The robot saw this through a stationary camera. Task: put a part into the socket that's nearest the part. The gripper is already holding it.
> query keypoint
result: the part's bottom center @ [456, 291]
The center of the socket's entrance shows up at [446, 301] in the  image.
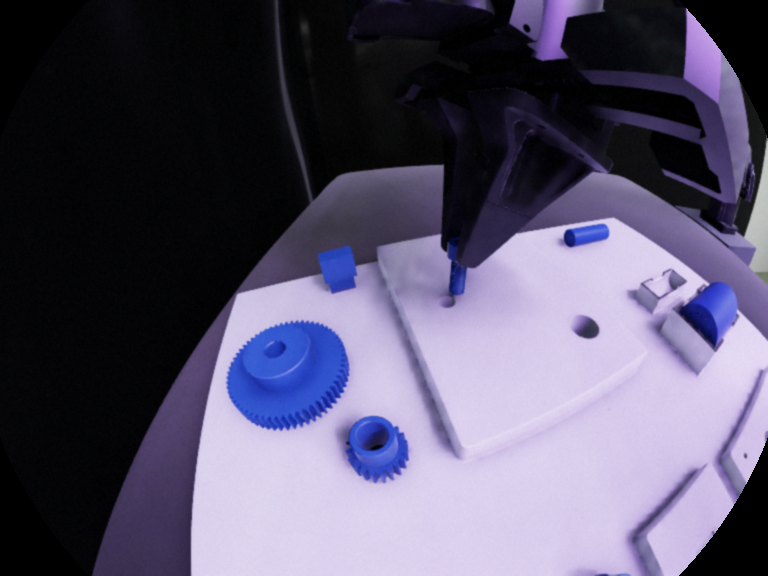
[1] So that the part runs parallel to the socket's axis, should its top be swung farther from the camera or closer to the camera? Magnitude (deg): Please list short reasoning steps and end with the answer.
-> Bottom at [456, 291]
10 mm back along its center line: [458, 274]
If it were straight, that would be at [457, 275]
The difference has a component of 0.5 px farther from the camera
At about 1.11 px/mm, that's 0.5 / 1.11 = 0.5 mm
Its top leans asin(0.5 / 10) = 3° that way, so its bottom points closer to the camera
Answer: closer, 3°
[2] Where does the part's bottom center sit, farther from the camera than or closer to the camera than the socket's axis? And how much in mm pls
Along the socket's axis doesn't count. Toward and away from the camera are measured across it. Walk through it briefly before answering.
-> Bottom at [456, 291], socket at [446, 301]
Gap along the axis ≈ 2.6 mm
Pushed straight in, it lands at [456, 295]
Its miss has a component of 7.1 px farther from the camera
Scale that way ≈ 1.2 px/mm
Offset = 7.1 / 1.2 = 5.9 mm
Answer: farther, 5.9 mm
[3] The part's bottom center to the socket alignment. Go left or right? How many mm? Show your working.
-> Bottom at [456, 291], socket at [446, 301]
Gap along the axis ≈ 2.6 mm
Pushed straight in, it lands at [456, 295]
Its miss has a component of 9.3 px right
Scale that way ≈ 1.9 px/mm
Offset = 9.3 / 1.9 = 4.9 mm
Answer: left, 4.9 mm
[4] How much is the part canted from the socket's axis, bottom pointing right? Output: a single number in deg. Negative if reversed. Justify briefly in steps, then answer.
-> Bottom at [456, 291]
10 mm back along its center line: [458, 274]
If it were straight, that would be at [457, 275]
The difference has a component of 0.8 px right
At about 1.97 px/mm, that's 0.8 / 1.97 = 0.4 mm
Its top leans asin(0.4 / 10) = 2° that way, so its bottom points left
Answer: -2
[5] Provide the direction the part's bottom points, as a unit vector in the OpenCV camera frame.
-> [0.07, 0.83, 0.56]
